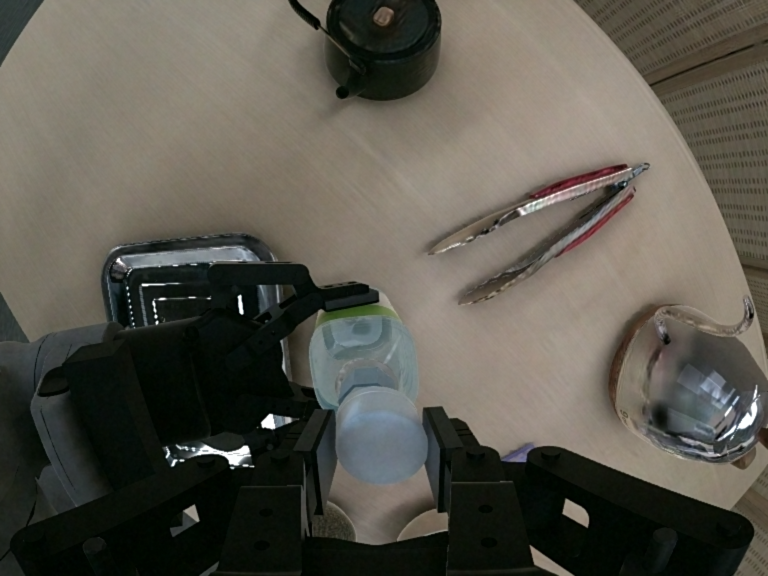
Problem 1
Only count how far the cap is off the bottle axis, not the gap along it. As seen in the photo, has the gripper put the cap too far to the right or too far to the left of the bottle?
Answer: It has put it too far to the right.

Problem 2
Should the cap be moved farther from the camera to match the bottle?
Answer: Yes

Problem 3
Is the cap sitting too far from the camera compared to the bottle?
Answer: No
